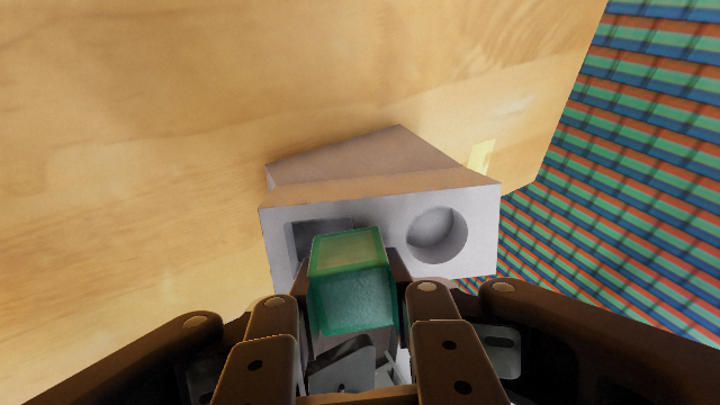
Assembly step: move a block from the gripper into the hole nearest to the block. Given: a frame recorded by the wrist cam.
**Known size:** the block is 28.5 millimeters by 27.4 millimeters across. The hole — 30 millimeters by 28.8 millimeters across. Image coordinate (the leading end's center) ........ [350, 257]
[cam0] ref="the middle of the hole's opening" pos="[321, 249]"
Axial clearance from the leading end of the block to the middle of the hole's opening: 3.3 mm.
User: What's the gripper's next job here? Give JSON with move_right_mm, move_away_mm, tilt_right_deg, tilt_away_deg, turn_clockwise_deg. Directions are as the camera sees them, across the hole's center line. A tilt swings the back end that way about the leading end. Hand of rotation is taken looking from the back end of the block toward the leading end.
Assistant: {"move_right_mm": -13.0, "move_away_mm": -2.2, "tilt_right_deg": 0, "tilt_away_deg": -5, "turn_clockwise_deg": 4}
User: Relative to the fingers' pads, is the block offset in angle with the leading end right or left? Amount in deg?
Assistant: 0°
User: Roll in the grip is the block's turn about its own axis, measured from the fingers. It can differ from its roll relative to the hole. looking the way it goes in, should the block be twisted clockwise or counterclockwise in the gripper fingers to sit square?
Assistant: clockwise
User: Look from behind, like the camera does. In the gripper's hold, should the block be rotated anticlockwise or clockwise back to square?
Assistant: It should be rotated clockwise by 5 degrees.
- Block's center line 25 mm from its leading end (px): [353, 294]
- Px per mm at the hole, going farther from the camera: 2.0
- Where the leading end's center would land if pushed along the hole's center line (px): [350, 253]
